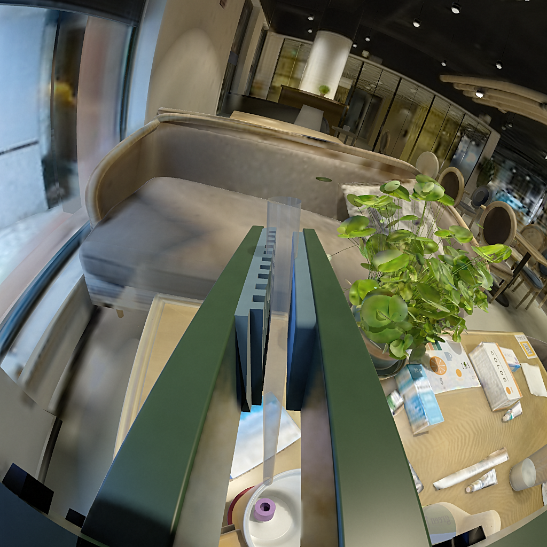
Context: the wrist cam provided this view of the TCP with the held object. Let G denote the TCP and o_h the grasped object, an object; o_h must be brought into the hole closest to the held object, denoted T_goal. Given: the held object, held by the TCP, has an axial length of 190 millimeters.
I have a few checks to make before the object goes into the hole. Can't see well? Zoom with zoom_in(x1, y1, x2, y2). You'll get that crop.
zoom_in(200, 440, 300, 540)
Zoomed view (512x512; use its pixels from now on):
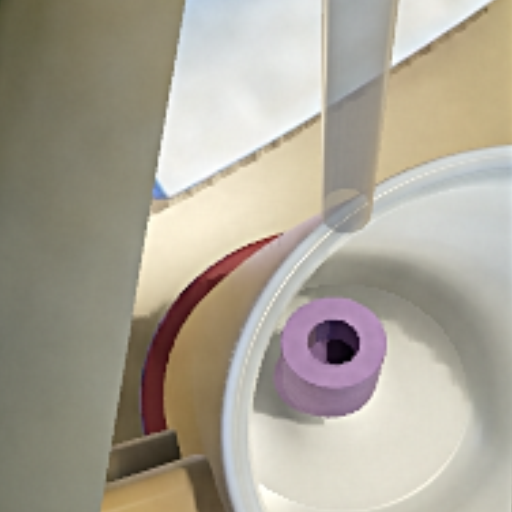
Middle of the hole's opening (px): (333, 342)
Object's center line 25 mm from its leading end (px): (349, 163)
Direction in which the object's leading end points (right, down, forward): [-0.03, 0.86, 0.51]
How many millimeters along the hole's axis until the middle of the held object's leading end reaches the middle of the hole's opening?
Hard to tell from nearly end-on: roughly 65 to 95 mm. A look from the side would help.
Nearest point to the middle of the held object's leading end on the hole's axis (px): (344, 234)
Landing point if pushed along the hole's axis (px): (334, 324)
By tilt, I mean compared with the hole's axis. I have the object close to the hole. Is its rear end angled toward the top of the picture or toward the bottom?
Bottom
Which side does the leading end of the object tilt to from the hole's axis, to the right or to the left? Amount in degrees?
Right, 0.6°
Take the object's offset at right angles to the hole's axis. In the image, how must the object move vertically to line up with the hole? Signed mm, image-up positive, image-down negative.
-4 mm
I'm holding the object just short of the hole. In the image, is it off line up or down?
up
